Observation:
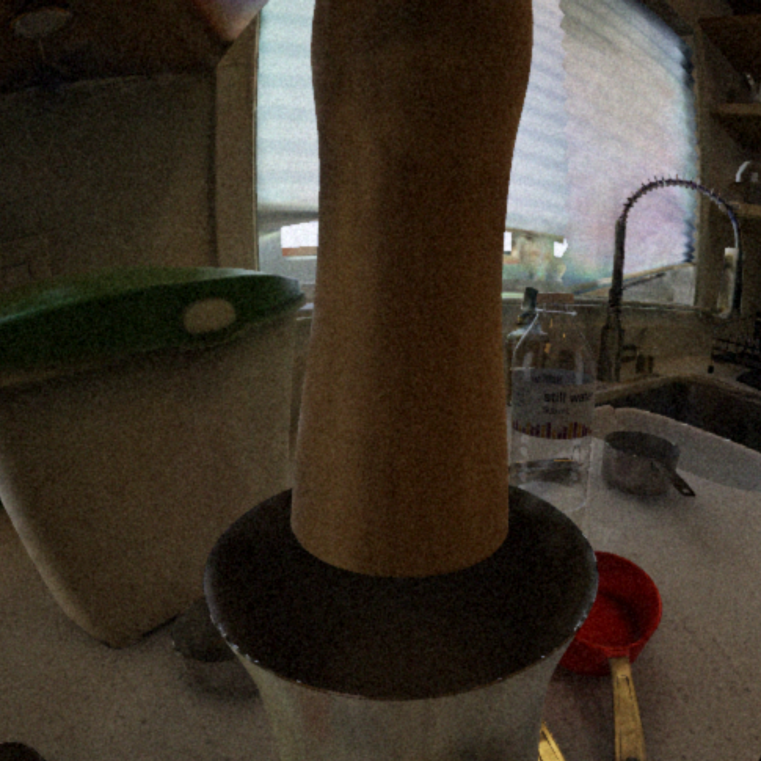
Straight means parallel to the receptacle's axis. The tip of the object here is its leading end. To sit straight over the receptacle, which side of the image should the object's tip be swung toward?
Right
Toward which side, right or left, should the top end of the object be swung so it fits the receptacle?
left
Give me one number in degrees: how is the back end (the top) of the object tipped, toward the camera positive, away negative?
-3°
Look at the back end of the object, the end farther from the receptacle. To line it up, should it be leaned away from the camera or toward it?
Toward it
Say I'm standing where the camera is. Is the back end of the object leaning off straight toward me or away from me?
Away
